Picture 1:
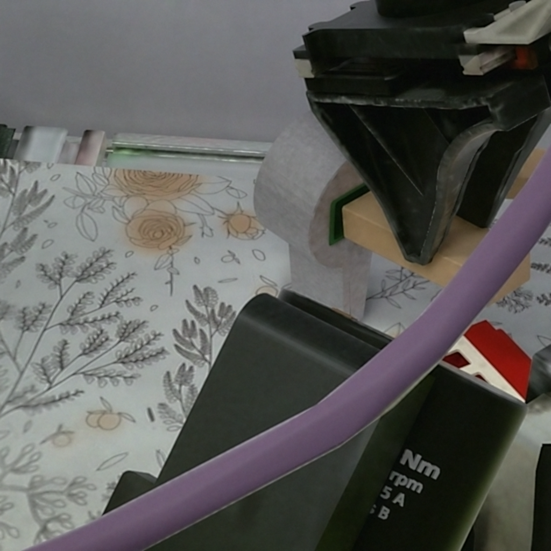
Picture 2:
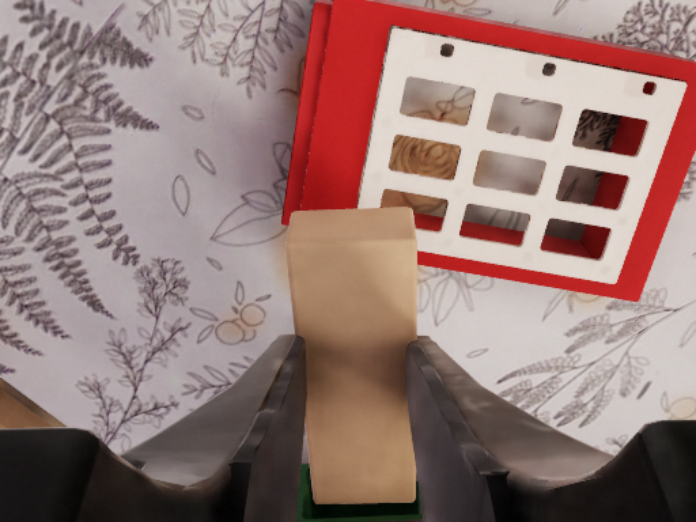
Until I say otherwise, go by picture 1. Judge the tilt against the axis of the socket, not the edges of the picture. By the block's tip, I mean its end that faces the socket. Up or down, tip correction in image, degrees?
Up 5.6°
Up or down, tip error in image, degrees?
Down 5.6°
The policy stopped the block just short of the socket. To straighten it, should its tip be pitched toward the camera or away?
Its tip should be pitched toward the camera.
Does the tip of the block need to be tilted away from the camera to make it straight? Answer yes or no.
no
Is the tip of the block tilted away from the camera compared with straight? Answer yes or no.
yes
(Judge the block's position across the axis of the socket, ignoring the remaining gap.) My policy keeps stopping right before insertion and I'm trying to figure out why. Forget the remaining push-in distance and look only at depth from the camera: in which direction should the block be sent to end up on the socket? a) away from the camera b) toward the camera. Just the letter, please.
a
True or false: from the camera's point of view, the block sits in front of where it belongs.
True
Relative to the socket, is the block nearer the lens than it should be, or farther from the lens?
Nearer
